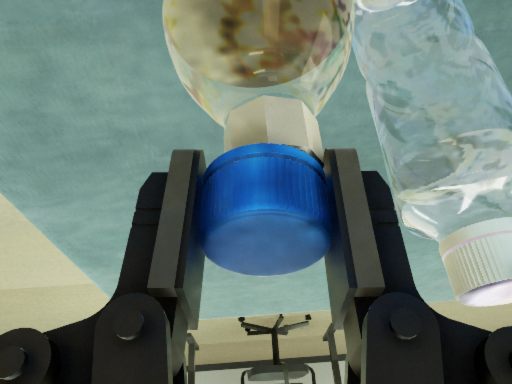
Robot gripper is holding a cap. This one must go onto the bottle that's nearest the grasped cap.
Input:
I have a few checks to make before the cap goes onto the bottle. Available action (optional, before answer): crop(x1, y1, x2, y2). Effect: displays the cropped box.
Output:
crop(170, 80, 380, 290)
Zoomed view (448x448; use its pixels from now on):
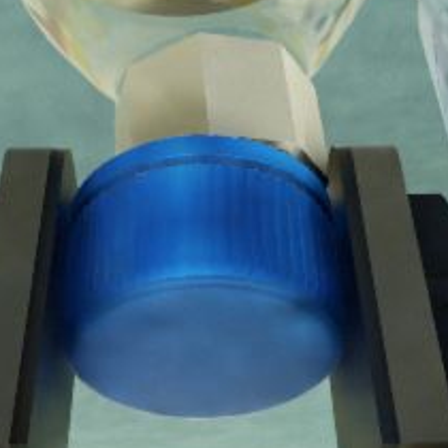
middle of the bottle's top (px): (223, 200)
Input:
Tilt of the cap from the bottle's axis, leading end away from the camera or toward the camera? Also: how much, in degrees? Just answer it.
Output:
away, 7 degrees
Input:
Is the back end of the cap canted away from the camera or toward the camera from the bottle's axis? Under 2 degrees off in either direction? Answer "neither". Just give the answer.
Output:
toward
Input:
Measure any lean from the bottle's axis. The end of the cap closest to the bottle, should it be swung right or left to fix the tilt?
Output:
It should be swung left.
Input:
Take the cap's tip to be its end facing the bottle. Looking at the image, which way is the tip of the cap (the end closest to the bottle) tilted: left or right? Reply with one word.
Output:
right
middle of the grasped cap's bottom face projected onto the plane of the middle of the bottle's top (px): (199, 207)
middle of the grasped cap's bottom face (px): (200, 225)
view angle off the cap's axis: 51 degrees
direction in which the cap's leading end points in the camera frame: [-0.01, -0.79, 0.62]
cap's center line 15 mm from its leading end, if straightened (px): (211, 343)
